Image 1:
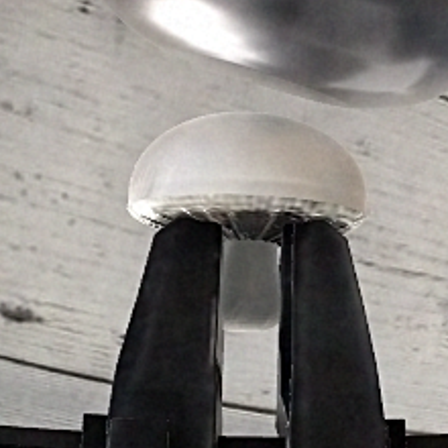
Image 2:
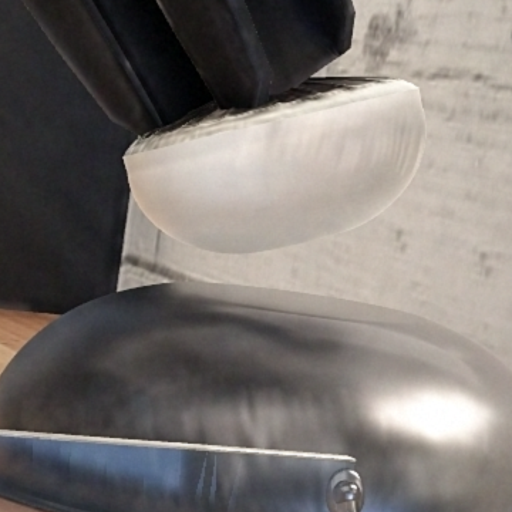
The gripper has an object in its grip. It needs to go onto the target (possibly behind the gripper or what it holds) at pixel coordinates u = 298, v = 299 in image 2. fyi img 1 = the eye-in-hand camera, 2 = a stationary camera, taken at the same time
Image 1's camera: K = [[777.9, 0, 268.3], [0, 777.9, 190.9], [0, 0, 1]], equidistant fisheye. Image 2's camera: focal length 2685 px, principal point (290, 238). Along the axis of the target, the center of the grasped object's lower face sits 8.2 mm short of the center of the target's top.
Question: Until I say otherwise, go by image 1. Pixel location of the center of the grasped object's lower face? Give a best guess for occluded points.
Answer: (253, 123)
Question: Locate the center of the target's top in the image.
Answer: (256, 80)
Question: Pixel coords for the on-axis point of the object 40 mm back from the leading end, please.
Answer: (241, 331)
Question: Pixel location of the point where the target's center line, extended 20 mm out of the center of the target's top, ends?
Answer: (226, 178)
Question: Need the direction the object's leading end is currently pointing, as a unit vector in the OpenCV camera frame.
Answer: [0.05, -0.98, 0.19]
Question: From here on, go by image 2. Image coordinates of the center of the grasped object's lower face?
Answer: (296, 243)
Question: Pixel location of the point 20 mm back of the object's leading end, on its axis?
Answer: (267, 111)
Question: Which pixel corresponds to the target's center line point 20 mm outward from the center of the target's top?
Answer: (317, 166)
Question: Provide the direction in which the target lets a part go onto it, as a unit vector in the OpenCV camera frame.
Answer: [-0.14, 0.99, 0.06]
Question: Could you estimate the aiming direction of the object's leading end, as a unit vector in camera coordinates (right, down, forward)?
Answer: [0.21, 0.98, 0.05]
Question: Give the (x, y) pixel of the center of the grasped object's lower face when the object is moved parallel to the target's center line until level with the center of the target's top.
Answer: (288, 297)
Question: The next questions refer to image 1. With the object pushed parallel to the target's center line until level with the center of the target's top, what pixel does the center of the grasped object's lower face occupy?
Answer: (265, 83)
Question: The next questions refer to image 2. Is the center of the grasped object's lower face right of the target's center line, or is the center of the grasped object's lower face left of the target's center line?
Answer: left
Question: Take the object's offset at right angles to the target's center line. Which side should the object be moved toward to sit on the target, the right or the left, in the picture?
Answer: right
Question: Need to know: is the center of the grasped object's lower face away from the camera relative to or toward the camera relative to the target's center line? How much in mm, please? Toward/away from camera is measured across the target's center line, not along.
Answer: away, 1.2 mm
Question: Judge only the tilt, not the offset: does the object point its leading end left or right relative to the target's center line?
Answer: right
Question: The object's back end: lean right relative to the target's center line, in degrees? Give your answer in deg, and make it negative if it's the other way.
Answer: -20
